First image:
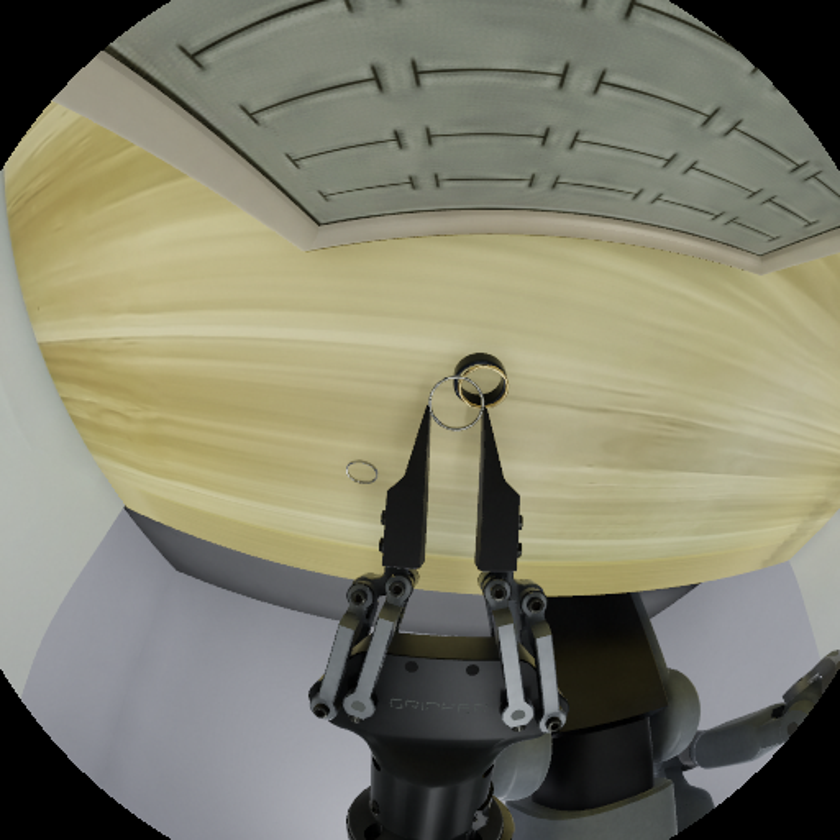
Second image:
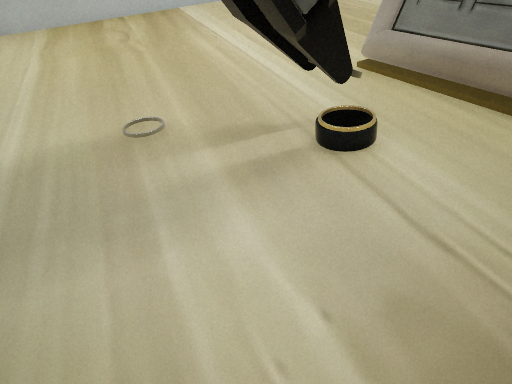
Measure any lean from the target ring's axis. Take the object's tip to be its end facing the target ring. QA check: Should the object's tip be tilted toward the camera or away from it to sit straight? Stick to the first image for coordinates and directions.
The tip should be tilted 25° toward the camera.
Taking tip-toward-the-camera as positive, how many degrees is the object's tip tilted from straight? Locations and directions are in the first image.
-25 degrees
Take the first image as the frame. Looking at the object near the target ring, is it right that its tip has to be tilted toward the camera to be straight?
Yes
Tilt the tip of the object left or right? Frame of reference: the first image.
Right
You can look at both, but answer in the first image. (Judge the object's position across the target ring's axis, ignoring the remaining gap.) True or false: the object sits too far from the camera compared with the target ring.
False
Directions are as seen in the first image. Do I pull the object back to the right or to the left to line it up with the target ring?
right
